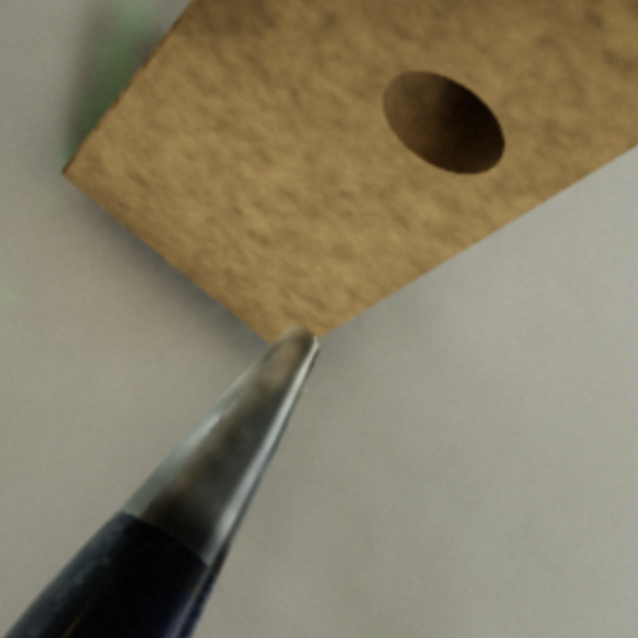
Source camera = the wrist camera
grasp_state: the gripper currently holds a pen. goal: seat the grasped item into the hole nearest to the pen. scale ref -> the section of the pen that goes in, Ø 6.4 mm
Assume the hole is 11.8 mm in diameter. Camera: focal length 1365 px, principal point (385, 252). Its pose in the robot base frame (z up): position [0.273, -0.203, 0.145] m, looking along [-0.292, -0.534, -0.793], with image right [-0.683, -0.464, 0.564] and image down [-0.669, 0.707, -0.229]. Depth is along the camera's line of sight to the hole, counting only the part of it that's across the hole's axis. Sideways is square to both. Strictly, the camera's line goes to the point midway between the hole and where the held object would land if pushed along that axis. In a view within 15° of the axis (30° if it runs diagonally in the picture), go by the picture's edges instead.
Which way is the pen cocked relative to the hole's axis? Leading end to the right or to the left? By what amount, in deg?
0°

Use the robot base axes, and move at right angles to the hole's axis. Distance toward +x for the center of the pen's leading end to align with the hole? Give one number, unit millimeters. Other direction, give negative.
-1

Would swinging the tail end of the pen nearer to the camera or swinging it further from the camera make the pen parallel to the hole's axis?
nearer

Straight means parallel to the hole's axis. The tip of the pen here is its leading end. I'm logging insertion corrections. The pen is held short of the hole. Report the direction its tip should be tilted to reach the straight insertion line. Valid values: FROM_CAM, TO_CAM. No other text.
FROM_CAM

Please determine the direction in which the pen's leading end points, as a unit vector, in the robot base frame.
[0.04, -0.99, 0.10]

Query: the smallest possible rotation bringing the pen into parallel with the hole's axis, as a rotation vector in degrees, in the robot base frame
[6, 0, -2]

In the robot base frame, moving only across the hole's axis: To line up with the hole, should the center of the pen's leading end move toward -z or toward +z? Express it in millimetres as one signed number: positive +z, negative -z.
-2

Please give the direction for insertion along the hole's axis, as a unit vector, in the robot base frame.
[0.00, -1.00, 0.00]

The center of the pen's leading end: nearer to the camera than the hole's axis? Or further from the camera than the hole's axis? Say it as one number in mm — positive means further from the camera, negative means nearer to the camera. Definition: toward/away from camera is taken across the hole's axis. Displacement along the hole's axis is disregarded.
-3

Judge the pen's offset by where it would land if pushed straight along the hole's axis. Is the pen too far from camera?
No
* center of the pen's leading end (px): (306, 334)
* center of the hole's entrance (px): (442, 124)
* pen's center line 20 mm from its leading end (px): (155, 560)
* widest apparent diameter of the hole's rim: 136 px
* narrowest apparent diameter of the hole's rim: 84 px
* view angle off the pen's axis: 69°
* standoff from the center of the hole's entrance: 26 mm
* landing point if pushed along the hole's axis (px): (455, 111)
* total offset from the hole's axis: 3 mm
